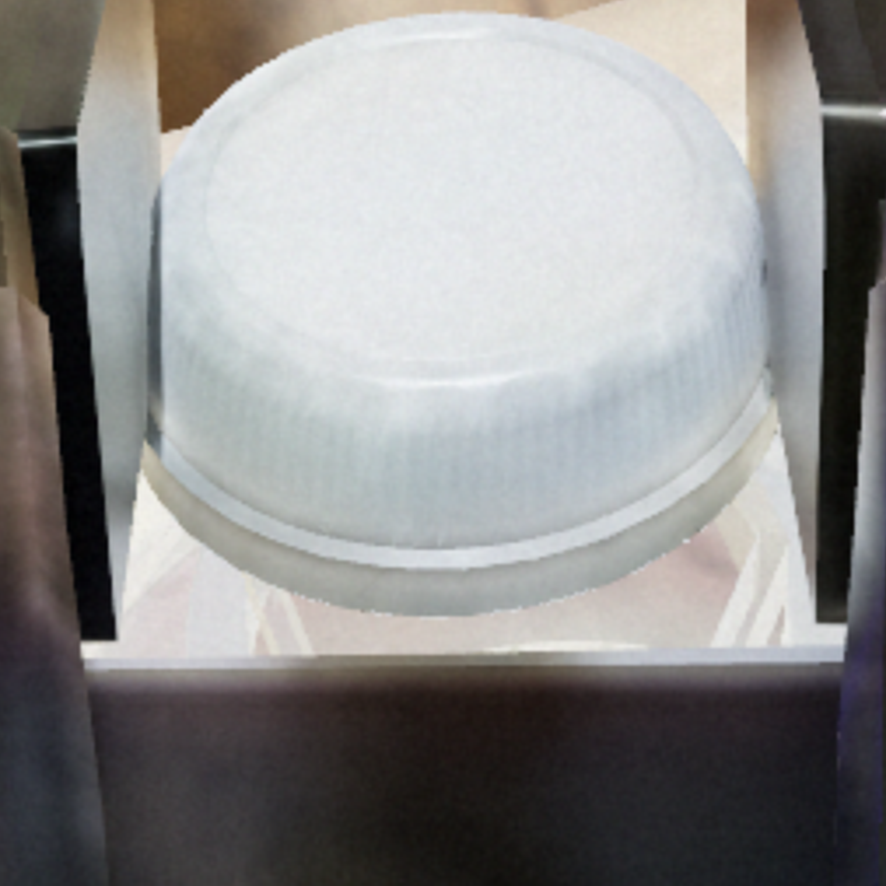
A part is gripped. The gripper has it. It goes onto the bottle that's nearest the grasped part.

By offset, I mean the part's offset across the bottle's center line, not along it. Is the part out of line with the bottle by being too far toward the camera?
No

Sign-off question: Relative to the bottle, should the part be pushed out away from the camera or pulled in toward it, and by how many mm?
In toward the camera, 6 mm

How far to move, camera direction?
6 mm toward the camera.

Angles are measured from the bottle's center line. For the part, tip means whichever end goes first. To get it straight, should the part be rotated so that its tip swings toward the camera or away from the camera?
Away from the camera

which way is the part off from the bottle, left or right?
left

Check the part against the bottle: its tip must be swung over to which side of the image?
Right

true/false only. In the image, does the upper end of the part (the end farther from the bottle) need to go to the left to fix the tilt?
true
